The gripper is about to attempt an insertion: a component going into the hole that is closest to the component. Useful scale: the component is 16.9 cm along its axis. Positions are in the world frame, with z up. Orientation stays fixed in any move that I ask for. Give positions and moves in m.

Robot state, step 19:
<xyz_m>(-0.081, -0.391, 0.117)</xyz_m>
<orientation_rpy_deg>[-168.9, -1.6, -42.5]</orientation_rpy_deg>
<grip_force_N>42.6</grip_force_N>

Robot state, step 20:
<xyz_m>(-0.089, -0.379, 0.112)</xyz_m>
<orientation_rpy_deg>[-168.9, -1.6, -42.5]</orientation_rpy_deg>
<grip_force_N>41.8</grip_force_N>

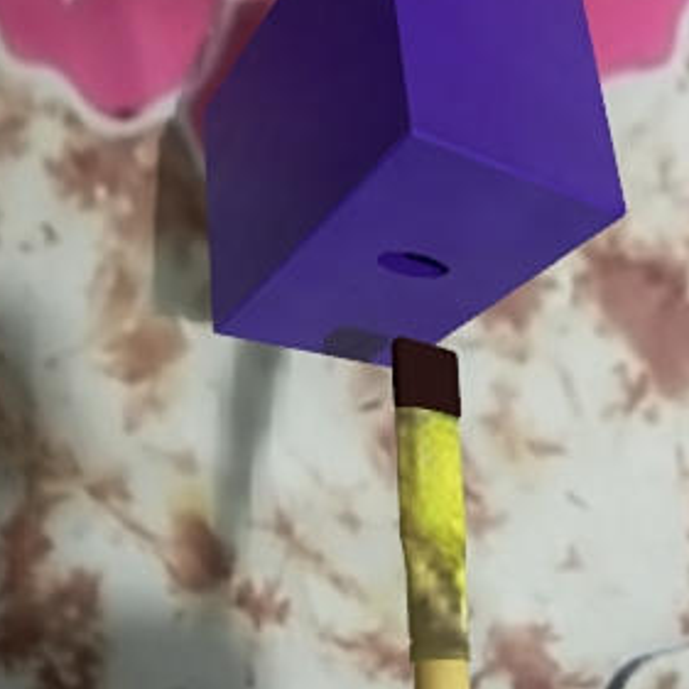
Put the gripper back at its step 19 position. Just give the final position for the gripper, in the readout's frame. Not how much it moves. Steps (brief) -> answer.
Now at (-0.089, -0.379, 0.112)
Move by (0.008, -0.012, 0.005)
x: -0.089 + 0.008 = -0.081
y: -0.379 - 0.012 = -0.391
z: 0.112 + 0.005 = 0.117
=> (-0.081, -0.391, 0.117)
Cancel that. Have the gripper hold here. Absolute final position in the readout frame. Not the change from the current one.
(-0.089, -0.379, 0.112)
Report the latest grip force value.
41.8 N
